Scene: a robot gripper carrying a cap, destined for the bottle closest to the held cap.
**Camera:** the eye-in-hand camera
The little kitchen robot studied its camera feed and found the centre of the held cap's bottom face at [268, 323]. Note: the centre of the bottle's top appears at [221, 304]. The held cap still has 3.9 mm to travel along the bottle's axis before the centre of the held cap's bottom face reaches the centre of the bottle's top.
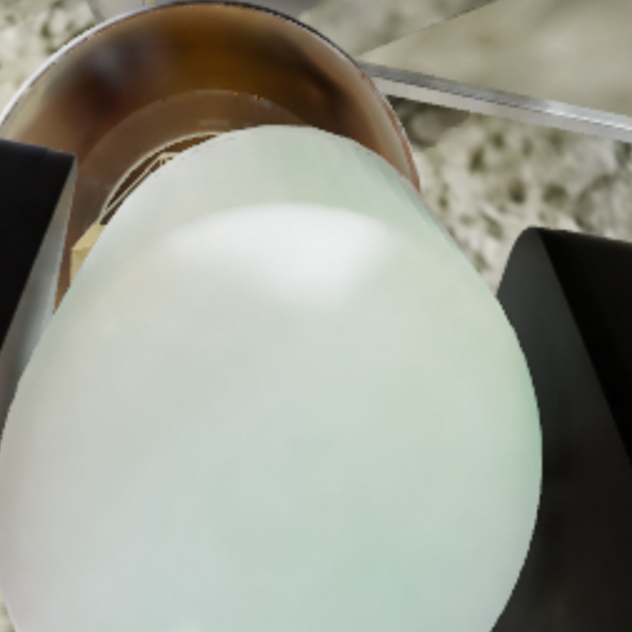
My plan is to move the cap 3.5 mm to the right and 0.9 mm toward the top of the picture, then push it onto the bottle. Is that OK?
No. That move goes the wrong way. Tilt the cap's back end 2° to the right and 7° toward the top of the picture, pivoting on its leading end. Shift the cap 3.5 mm to the left and 0.9 mm toward the top of the picture. Then guide it straight on.
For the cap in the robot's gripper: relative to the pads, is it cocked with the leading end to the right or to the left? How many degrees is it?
0°
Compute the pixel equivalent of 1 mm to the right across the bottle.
12.3
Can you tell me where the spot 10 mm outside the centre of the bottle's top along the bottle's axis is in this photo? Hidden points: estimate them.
[229, 327]
